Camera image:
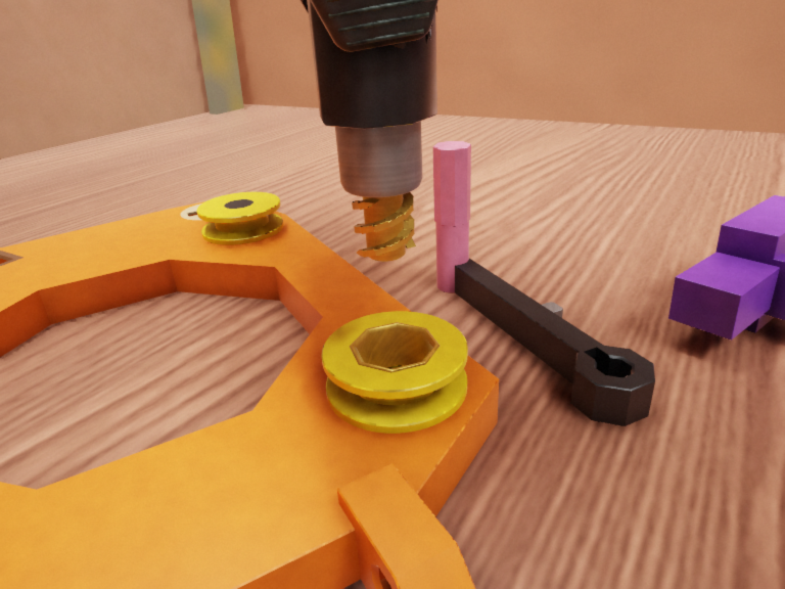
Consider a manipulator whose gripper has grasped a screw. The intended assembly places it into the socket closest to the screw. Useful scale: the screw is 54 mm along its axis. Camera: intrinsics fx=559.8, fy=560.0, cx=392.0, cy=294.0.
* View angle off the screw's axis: 66 degrees
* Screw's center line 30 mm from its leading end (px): (376, 103)
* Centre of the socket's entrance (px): (394, 344)
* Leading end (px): (386, 253)
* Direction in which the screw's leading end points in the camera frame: [0.05, 0.88, 0.47]

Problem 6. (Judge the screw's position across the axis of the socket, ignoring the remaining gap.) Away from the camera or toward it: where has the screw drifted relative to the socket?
Toward it

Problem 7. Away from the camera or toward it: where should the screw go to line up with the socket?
Away from it

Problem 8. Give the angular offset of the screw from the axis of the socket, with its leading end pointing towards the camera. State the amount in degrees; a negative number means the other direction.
-1
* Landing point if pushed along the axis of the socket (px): (392, 352)
